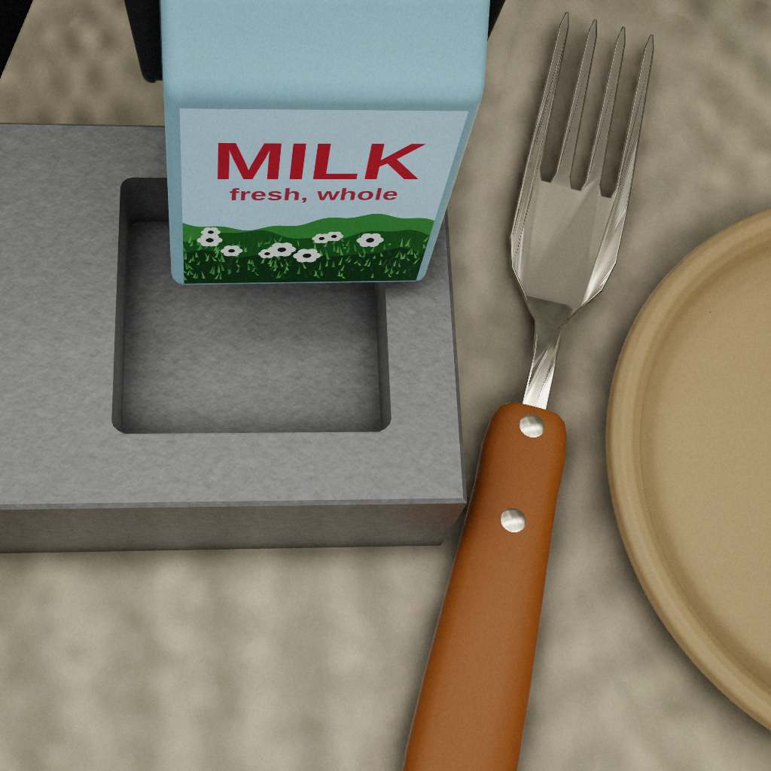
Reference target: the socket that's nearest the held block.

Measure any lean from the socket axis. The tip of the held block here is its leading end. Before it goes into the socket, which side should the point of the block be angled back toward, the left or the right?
It should be angled back toward the right.
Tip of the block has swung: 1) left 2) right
1
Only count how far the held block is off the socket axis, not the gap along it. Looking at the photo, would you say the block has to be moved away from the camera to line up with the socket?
No
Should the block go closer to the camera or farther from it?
Closer
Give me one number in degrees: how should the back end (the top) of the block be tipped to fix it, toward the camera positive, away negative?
+5°
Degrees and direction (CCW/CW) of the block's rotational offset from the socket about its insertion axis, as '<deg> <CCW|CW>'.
2 CCW
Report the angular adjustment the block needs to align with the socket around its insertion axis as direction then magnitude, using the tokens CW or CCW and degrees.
CW 2
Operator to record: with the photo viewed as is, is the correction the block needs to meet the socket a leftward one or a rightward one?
Leftward
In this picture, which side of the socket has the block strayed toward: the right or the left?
It has strayed toward the right.
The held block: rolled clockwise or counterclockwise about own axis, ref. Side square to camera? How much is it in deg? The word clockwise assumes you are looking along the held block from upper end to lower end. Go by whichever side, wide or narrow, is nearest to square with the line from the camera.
Counterclockwise, 9°
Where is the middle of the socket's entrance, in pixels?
(252,300)
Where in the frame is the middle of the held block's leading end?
(292,176)
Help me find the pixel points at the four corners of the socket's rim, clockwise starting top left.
(120,177), (380,180), (391,431), (111,433)
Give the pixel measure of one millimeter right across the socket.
5.4
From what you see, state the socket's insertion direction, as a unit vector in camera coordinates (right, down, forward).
[-0.10, 0.35, 0.93]
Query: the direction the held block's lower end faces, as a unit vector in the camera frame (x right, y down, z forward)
[-0.13, 0.42, 0.90]
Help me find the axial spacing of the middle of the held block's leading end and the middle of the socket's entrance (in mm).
3.0 mm
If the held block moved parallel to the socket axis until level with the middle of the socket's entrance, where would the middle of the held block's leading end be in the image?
(292,184)
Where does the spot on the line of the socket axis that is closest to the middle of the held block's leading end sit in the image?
(252,294)
